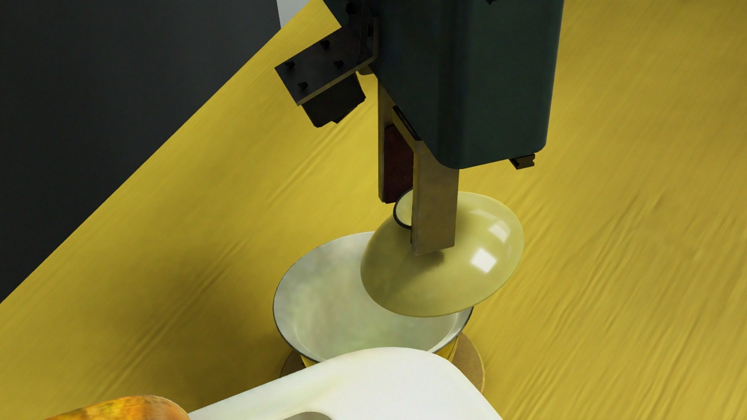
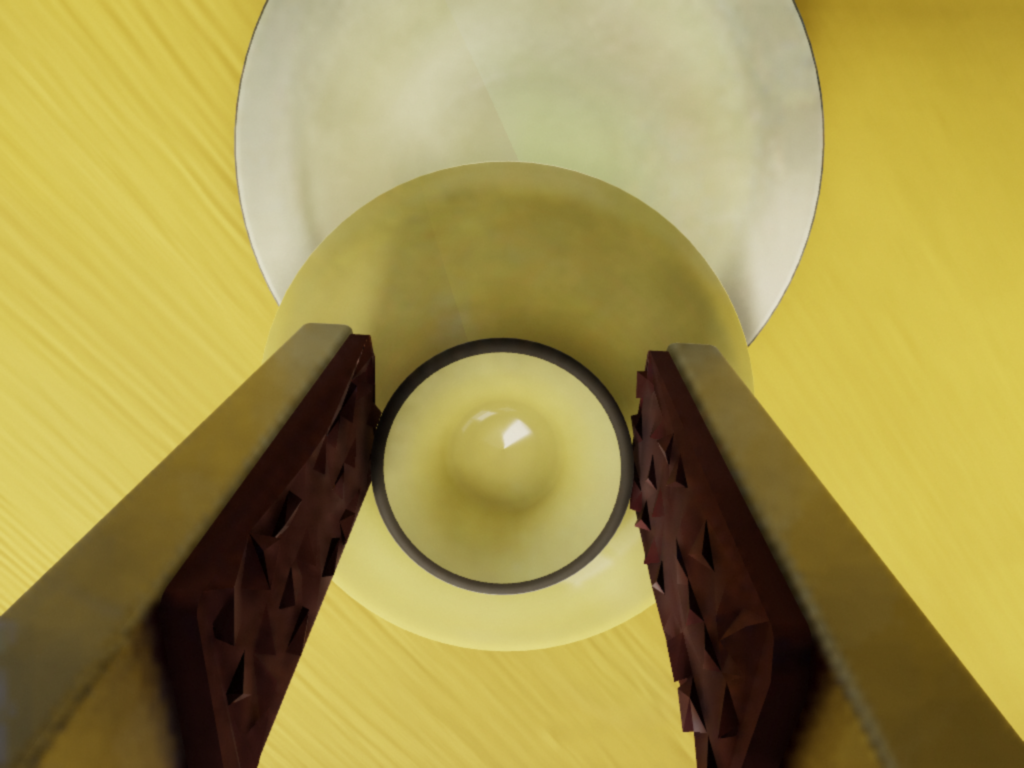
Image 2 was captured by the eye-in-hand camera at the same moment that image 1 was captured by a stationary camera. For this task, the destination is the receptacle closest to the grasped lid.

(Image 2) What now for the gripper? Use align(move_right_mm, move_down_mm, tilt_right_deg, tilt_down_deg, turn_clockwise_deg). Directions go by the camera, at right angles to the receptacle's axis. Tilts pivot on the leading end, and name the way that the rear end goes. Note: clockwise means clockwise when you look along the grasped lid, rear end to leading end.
align(2.7, -33.3, -1, 11, 0)
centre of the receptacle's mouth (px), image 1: x=373, y=297
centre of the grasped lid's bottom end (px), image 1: x=441, y=254
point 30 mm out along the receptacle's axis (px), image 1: x=367, y=246
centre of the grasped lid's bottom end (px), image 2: x=506, y=416
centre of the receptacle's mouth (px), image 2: x=525, y=185
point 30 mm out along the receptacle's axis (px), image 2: x=524, y=195
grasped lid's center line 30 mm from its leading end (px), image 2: x=502, y=468
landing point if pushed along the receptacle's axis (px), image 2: x=508, y=388
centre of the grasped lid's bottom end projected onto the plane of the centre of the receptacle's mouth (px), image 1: x=443, y=275
